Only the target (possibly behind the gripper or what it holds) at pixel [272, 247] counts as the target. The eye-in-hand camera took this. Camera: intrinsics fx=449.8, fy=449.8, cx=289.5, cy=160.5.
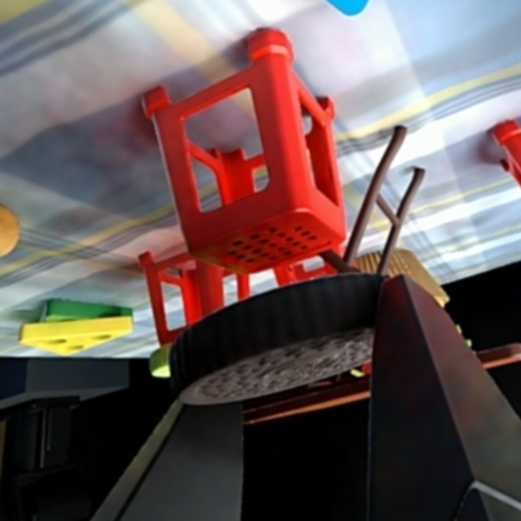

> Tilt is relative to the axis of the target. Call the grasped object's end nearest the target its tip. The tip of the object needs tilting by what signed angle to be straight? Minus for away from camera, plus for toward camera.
+4°

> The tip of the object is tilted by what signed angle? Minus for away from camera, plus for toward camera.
-4°

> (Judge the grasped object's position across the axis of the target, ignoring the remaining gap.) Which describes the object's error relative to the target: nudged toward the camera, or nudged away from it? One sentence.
It's nudged toward the camera.

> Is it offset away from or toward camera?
Toward

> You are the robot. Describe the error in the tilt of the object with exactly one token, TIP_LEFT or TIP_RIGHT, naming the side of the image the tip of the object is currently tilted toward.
TIP_LEFT

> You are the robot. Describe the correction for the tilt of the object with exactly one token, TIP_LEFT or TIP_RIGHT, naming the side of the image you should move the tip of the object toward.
TIP_RIGHT

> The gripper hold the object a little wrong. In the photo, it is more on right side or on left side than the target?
Right side
